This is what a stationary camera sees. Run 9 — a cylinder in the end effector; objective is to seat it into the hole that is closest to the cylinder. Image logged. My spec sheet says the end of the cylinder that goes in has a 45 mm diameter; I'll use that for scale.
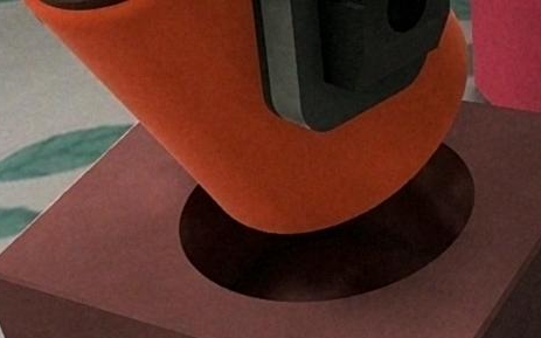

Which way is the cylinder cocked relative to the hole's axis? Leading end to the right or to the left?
Right
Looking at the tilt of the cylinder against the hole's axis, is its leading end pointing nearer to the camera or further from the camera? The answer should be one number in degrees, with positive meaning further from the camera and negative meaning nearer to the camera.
16
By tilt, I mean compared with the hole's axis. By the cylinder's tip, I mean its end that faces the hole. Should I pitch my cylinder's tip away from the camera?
No.
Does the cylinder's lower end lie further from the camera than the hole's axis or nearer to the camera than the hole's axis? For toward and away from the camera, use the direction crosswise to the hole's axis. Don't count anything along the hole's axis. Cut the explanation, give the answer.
Further
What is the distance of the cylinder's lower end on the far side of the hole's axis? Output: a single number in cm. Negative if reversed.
0.96
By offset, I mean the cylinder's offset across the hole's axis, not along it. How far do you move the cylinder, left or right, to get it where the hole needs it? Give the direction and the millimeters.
3.2 mm left
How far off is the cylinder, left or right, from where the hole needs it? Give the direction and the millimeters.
3.2 mm right
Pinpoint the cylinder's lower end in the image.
[332, 110]
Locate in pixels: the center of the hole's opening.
[323, 204]
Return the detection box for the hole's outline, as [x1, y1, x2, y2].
[178, 121, 473, 302]
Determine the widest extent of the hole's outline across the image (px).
299
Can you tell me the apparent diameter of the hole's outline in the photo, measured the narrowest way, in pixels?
175
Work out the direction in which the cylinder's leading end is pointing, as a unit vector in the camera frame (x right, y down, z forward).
[0.52, 0.42, 0.74]
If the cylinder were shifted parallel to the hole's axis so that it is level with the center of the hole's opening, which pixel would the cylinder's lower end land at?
[339, 165]
